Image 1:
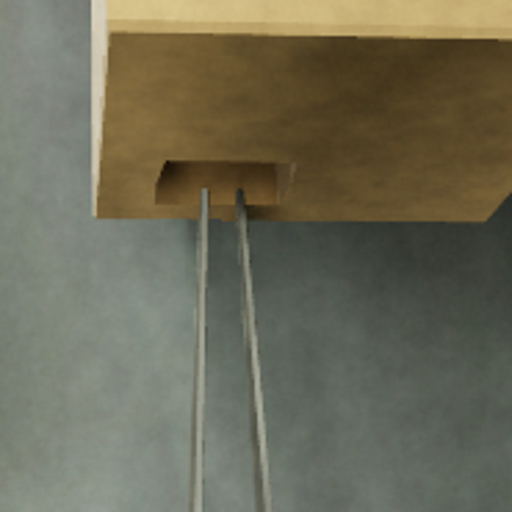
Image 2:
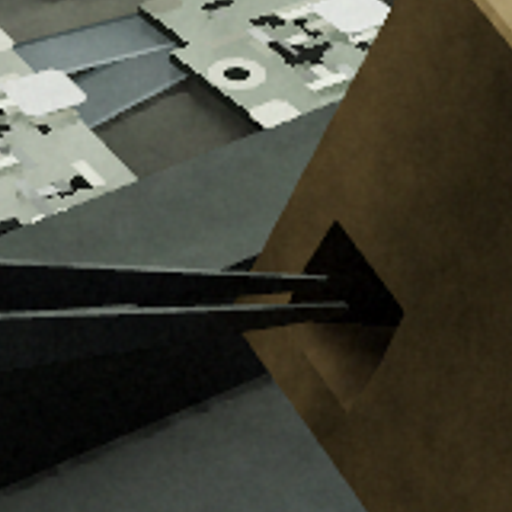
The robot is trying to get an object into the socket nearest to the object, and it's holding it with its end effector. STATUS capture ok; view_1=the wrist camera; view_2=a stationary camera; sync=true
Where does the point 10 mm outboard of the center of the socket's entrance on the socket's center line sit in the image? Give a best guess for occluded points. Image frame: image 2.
(233, 309)
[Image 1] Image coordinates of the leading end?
(222, 189)
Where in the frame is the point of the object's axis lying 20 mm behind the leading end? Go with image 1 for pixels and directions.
(226, 424)
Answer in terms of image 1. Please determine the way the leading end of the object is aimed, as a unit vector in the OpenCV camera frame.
[-0.01, -0.99, 0.15]
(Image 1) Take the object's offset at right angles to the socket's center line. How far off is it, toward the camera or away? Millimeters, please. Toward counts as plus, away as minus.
+1.5 mm
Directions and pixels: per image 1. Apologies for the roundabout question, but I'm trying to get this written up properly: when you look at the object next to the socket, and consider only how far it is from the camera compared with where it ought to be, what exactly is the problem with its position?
It's too close to the camera
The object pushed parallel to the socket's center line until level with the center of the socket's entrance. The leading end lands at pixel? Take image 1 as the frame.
(221, 177)
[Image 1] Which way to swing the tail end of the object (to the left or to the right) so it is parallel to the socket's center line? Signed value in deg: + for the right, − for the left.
1
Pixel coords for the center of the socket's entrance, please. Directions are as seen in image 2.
(341, 315)
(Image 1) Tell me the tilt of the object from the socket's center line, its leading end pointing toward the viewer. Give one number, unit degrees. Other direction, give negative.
7
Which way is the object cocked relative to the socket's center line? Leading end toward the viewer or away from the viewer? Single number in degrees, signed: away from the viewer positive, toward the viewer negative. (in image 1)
-7
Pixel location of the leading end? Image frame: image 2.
(335, 296)
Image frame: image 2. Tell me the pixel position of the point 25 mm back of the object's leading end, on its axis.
(43, 311)
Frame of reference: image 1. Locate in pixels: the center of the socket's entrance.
(224, 184)
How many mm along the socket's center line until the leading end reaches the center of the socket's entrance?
1.1 mm
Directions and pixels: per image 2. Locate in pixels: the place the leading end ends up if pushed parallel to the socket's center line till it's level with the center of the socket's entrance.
(347, 296)
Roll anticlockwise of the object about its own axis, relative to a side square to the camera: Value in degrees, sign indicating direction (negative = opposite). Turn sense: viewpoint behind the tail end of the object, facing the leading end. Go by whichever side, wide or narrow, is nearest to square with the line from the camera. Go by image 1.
-8
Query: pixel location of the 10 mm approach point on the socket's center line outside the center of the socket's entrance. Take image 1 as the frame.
(228, 294)
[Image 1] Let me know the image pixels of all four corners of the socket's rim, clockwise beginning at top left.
(160, 160), (301, 162), (281, 205), (152, 204)
